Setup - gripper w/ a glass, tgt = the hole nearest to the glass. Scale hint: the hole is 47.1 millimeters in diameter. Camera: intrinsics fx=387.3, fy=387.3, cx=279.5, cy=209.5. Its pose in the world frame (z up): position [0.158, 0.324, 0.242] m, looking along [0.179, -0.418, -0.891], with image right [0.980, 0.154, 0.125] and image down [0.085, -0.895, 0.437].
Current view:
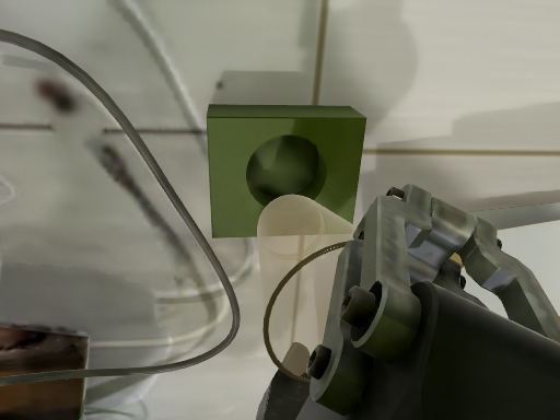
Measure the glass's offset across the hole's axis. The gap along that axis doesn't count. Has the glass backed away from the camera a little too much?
Yes
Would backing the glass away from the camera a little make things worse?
Yes
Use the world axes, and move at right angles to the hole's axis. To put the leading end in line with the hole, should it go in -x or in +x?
-x
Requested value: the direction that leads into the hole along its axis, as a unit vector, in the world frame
[0.00, 0.00, -1.00]
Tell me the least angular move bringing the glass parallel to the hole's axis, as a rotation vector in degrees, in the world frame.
[6, -5, 0]
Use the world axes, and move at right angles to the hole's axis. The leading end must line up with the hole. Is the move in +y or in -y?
+y
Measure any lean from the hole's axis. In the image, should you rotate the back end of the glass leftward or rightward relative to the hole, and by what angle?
Leftward, 7°
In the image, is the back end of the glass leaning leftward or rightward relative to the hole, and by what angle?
Rightward, 7°
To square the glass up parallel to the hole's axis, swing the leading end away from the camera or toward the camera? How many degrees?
3° toward
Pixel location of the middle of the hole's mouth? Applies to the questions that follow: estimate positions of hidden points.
[286, 175]
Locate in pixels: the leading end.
[289, 225]
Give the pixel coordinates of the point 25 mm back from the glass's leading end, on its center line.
[300, 242]
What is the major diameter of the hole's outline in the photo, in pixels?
82
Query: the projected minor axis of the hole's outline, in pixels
75
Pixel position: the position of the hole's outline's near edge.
[274, 137]
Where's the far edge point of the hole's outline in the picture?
[298, 209]
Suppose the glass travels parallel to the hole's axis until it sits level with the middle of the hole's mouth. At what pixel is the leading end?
[288, 221]
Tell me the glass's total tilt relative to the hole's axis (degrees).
7
